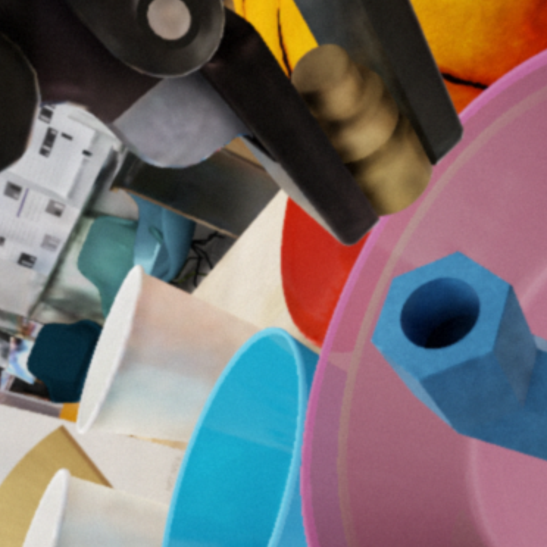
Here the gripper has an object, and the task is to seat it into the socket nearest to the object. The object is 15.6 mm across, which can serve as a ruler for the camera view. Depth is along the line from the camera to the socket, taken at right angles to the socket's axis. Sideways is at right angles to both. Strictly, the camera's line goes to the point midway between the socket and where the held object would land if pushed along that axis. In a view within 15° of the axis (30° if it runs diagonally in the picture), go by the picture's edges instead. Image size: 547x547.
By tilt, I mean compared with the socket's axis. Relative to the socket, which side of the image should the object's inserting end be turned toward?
Left
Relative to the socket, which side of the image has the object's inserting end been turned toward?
Right
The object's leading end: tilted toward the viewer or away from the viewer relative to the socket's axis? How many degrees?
5° away
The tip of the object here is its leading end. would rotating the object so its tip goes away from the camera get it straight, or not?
no
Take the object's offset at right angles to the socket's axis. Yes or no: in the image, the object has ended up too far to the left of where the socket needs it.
No
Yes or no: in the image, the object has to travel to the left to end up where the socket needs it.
Yes
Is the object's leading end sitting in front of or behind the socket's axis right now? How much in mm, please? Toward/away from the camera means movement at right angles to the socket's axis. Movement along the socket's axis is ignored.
4.0 mm behind
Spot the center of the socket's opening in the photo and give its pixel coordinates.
(439, 312)
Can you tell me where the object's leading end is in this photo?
(389, 177)
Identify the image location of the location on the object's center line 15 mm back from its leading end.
(349, 113)
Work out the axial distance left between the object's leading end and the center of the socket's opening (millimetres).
32.3
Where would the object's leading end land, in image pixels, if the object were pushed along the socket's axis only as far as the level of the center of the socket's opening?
(449, 288)
